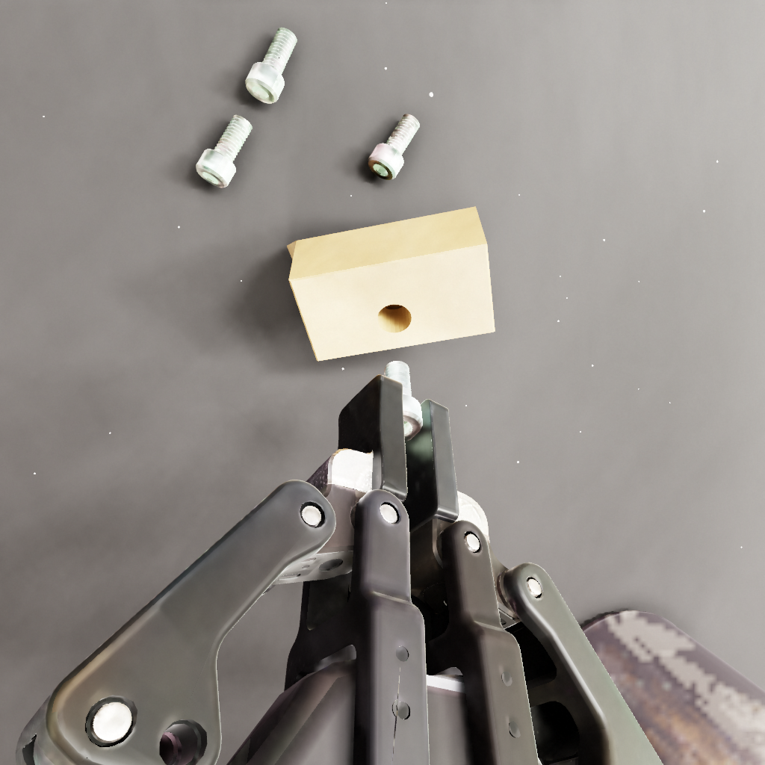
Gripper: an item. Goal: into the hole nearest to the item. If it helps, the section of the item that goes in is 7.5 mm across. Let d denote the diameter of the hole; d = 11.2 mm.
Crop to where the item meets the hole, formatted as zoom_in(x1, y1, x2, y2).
zoom_in(310, 280, 440, 410)
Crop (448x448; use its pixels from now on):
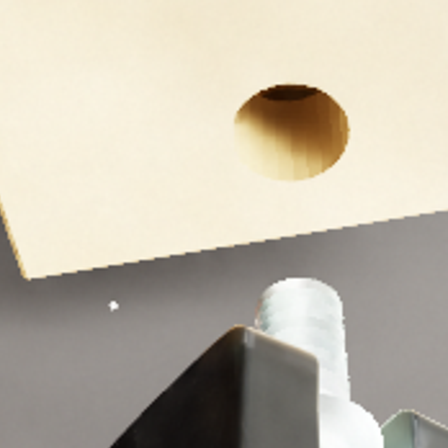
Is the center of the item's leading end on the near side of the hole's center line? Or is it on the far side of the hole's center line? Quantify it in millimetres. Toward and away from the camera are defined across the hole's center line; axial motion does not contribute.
Far side, 3.5 mm
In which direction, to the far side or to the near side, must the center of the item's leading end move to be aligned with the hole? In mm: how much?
Near side, 3.5 mm
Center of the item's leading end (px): (298, 310)
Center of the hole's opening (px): (290, 133)
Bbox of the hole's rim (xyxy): [230, 83, 350, 181]
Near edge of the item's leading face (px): (297, 278)
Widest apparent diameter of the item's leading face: 87 px
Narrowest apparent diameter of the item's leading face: 65 px
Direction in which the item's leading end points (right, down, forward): [-0.03, -0.68, 0.74]
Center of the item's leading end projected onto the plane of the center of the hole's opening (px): (291, 163)
